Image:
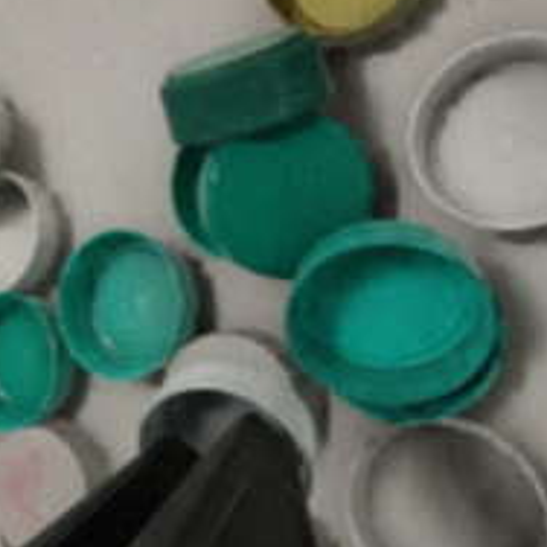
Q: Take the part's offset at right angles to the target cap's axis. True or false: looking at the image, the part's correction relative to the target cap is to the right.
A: True
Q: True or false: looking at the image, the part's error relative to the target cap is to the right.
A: False
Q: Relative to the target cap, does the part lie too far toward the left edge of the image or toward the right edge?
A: It lies too far toward the left edge.
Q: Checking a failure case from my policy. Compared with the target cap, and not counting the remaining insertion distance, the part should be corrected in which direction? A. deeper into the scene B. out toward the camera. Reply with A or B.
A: A
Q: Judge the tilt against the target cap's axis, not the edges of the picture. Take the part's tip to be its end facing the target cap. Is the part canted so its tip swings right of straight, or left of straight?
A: Right
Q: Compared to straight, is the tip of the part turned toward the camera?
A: No
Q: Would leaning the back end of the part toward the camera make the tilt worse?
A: Yes
